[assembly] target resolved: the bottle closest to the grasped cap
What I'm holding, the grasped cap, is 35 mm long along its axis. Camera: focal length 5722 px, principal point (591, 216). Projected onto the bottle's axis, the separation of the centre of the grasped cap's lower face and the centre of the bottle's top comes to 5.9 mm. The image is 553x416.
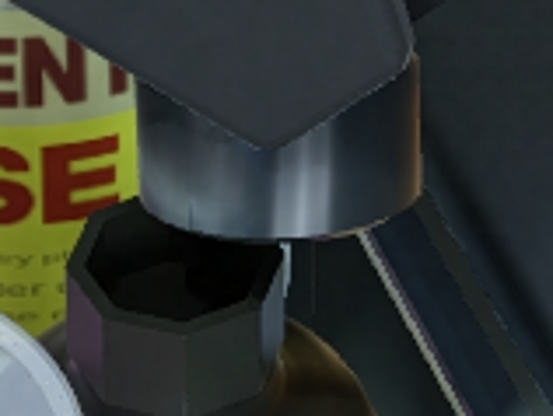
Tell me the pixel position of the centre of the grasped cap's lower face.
(280, 202)
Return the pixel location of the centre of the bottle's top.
(175, 259)
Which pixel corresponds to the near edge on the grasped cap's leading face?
(279, 250)
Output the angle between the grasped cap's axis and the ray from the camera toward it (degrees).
70
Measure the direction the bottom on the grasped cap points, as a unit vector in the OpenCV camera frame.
[0.01, 0.94, 0.34]
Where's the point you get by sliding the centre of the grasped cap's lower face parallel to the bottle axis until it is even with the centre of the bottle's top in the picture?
(280, 257)
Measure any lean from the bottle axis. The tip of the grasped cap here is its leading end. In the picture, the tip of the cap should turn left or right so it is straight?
left
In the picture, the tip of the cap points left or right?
right
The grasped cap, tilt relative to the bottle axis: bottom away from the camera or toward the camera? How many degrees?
23 degrees toward
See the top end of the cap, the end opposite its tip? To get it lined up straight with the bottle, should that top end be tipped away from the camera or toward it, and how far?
Toward the camera, 23 degrees.
